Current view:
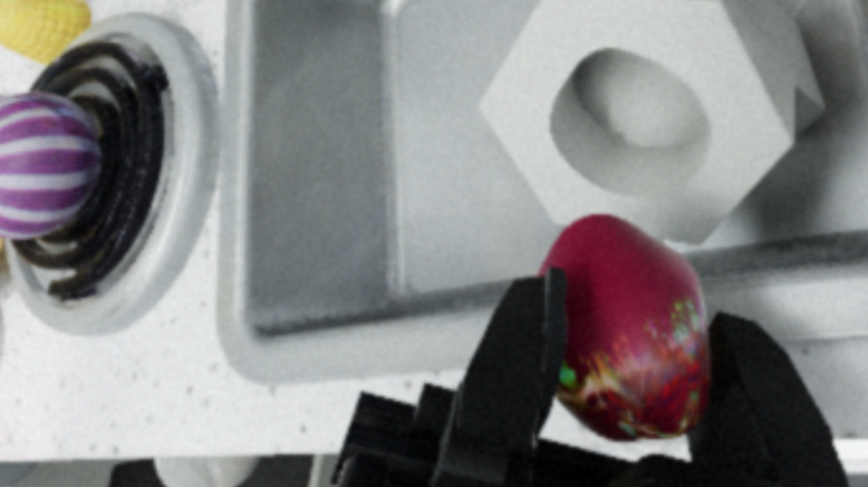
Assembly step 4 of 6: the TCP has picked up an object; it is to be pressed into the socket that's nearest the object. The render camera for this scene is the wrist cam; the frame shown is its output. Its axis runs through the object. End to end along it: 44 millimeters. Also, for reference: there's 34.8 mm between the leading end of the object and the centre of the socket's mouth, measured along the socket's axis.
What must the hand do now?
Swing the object's tail end 12° to the left and 15° away from the viewer, pivoting on its leading end. Move the object 9.7 mm to the left and 24.2 mm toward the viewer. Then slide it straight in.
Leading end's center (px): (614, 293)
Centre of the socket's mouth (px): (628, 125)
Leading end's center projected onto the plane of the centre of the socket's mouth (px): (640, 207)
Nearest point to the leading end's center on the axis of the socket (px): (600, 203)
